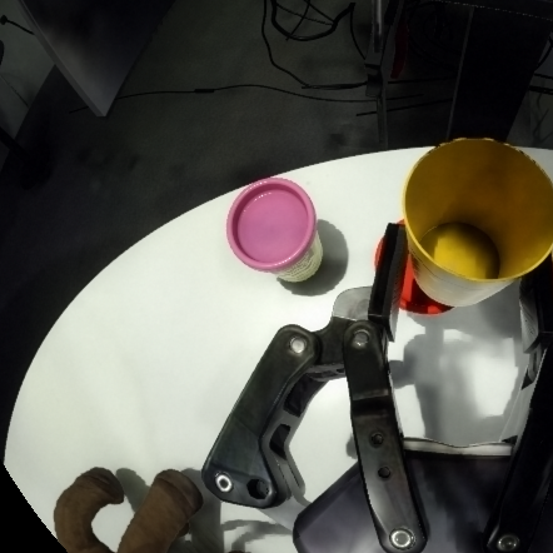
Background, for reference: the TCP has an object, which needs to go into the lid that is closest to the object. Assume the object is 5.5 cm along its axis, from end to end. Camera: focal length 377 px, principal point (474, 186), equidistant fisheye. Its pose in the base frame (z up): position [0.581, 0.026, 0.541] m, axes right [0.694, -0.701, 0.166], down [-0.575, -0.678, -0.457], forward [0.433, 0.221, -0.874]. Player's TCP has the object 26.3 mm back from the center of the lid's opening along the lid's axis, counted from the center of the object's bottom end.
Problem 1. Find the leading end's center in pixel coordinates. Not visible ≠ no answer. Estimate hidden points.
(456, 263)
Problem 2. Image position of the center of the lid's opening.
(427, 262)
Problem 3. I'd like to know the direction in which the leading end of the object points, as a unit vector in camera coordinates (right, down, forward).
[-0.19, 0.49, 0.85]
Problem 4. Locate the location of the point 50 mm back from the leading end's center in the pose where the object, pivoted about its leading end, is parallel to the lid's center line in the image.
(477, 217)
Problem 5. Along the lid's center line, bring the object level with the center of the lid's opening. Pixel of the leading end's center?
(449, 278)
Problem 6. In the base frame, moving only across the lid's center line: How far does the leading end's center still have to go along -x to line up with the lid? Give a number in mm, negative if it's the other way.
2.5
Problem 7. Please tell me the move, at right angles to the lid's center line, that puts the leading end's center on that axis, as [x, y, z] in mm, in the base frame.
[-2.5, 13.0, 0.0]
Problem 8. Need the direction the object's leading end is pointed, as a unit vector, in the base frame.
[-0.05, -0.01, -1.00]
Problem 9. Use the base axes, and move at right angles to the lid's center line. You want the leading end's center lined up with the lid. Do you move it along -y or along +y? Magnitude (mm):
+y, 13.0 mm
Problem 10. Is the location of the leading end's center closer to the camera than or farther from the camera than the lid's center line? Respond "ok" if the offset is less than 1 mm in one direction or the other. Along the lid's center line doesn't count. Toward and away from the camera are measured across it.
Closer
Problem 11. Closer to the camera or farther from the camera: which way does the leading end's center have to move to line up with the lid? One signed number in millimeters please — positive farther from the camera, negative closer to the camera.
4.3
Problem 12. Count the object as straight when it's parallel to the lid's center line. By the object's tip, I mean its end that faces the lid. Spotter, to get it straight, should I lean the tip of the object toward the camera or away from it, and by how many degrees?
Away from the camera, 2.7°
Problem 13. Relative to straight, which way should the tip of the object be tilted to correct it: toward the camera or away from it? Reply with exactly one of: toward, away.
away
